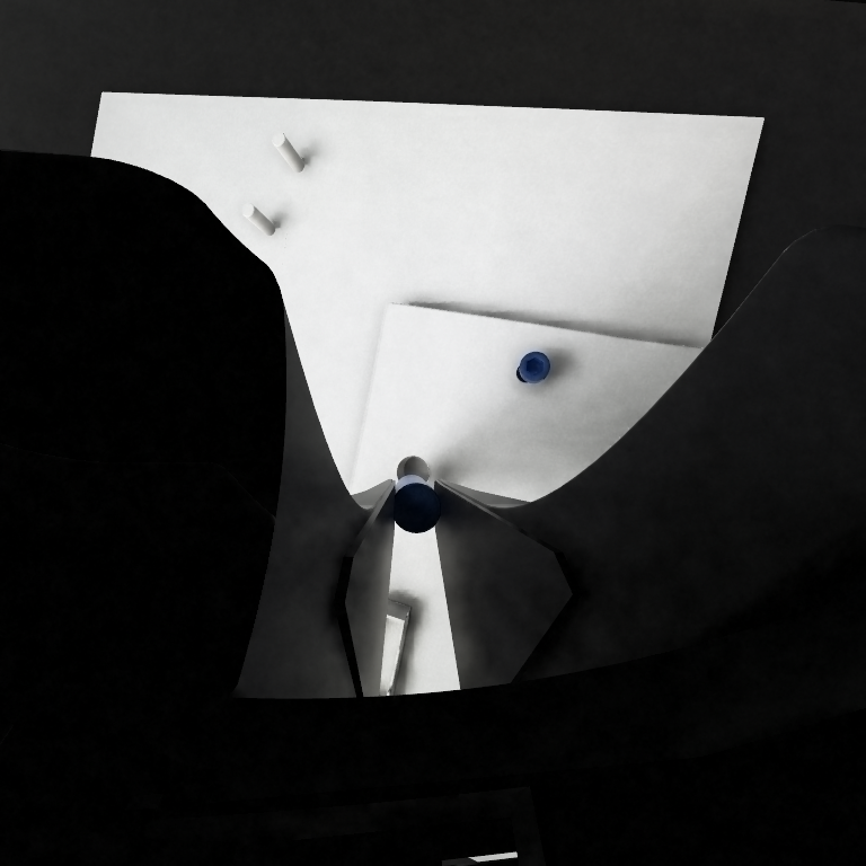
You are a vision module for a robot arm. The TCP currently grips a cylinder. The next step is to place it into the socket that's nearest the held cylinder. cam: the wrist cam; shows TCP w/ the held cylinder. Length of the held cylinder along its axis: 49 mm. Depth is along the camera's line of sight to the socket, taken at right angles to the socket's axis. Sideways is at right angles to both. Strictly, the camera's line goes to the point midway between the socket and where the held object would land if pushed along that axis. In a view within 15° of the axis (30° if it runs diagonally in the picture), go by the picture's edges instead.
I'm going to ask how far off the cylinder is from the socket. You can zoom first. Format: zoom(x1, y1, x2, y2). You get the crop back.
zoom(320, 400, 490, 570)
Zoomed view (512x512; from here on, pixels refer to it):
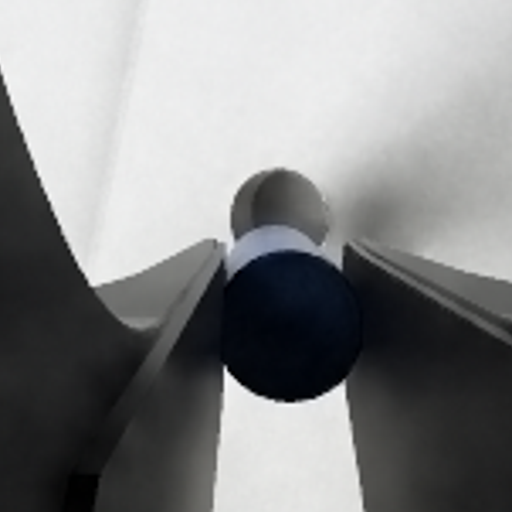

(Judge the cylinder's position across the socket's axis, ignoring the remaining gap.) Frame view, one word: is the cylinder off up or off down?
down

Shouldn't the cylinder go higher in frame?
Yes

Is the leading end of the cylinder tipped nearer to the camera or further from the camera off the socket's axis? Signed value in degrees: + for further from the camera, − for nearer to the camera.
15.6

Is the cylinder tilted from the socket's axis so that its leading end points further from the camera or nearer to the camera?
Further

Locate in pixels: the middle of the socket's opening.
[278, 219]

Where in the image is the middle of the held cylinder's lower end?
[275, 277]

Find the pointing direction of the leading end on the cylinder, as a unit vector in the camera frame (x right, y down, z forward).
[-0.09, 0.07, 0.99]

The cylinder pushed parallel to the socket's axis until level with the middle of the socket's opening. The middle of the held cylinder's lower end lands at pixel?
[294, 264]

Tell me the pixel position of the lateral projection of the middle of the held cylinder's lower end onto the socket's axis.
[258, 228]
